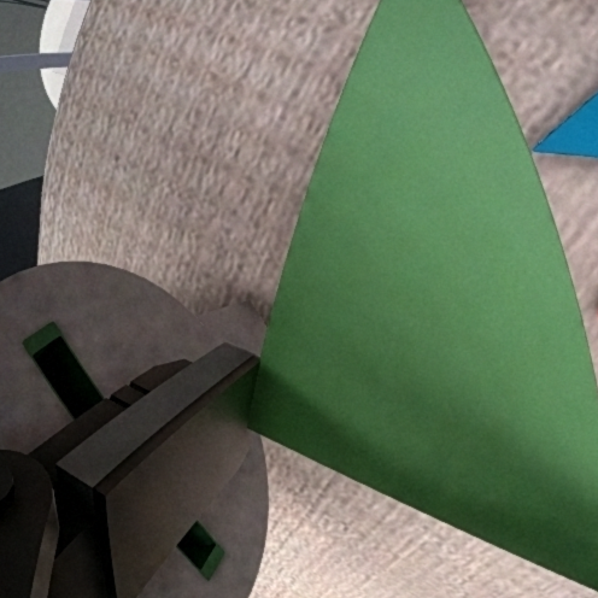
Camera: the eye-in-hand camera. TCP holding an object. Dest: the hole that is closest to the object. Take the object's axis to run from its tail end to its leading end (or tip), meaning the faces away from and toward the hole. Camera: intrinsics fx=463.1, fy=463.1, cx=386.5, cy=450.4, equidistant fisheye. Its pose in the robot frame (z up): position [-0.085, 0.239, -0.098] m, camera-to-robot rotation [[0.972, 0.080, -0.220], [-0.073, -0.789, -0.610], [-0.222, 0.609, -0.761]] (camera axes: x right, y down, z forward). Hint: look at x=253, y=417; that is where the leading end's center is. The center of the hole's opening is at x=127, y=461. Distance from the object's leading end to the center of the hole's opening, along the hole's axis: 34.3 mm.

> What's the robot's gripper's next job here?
Twist the object 2 degrees counterclockwise, as seen from its tail end. Move the object 0.0029 m closer to the camera. Then push it straight in.

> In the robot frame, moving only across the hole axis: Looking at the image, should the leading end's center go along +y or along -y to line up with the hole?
+y

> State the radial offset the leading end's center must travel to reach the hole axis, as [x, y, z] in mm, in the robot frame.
[-0.5, 1.3, 2.5]

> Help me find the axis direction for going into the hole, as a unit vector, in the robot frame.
[-0.93, -0.36, 0.00]

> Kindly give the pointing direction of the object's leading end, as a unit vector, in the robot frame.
[-0.94, -0.34, -0.01]

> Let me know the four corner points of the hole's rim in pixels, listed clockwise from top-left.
x=32, y=355, x=60, y=335, x=216, y=544, x=200, y=570

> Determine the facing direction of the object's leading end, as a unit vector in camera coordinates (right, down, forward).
[-0.89, 0.18, 0.42]

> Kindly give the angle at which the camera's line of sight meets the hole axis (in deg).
34 degrees

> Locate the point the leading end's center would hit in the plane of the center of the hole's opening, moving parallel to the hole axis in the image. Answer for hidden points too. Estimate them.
x=138, y=458

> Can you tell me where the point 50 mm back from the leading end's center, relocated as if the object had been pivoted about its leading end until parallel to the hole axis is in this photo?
x=572, y=320

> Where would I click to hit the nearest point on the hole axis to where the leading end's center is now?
x=241, y=418
